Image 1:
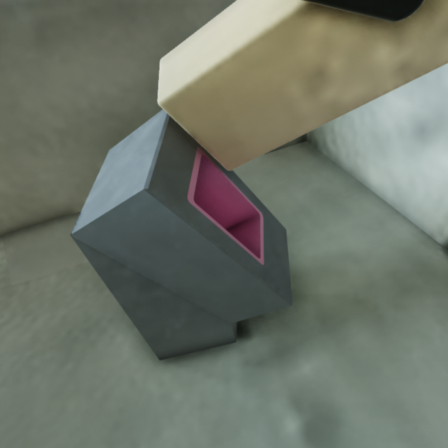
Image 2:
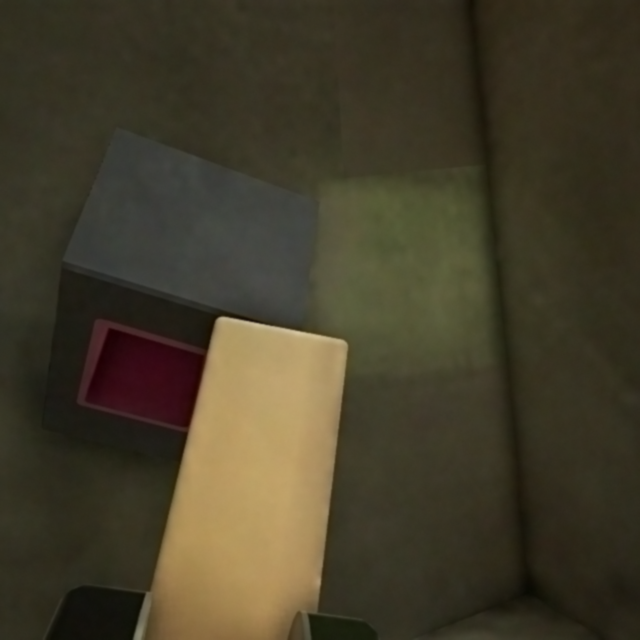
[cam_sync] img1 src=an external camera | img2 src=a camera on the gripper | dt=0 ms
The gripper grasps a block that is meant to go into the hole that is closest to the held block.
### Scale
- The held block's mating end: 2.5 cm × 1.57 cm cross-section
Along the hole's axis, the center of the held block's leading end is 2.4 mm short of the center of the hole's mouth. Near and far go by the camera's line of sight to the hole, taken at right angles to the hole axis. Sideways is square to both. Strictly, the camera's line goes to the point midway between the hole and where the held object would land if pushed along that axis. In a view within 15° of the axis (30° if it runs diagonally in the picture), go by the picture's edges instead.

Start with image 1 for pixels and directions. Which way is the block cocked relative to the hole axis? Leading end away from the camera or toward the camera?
toward
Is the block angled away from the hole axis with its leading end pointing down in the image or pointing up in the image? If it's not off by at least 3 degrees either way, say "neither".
neither
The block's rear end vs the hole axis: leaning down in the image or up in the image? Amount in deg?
down, 1 degree
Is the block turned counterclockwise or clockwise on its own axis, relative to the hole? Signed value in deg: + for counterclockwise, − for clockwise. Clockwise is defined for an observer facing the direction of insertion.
11
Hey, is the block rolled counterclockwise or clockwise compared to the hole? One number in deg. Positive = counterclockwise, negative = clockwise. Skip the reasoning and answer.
11
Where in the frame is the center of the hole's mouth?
[232, 208]
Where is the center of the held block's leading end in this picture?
[196, 120]
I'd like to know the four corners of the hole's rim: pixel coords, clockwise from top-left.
[201, 152], [260, 213], [260, 260], [193, 201]
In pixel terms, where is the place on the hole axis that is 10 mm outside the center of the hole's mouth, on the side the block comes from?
[265, 192]
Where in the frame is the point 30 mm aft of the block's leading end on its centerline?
[313, 45]
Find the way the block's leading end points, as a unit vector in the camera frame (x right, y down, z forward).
[-0.86, 0.34, 0.39]
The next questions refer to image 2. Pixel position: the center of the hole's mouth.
[150, 384]
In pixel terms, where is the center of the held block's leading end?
[269, 370]
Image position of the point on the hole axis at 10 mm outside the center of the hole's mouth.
[132, 447]
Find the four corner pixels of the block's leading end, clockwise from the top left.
[216, 312], [350, 337], [310, 415], [205, 397]
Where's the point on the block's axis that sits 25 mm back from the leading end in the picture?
[238, 575]
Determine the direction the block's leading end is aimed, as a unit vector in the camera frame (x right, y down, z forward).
[0.10, -0.86, 0.51]
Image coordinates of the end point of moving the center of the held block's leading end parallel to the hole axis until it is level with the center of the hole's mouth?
[272, 355]
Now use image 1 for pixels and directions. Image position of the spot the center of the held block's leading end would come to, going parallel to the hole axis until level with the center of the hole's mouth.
[188, 126]
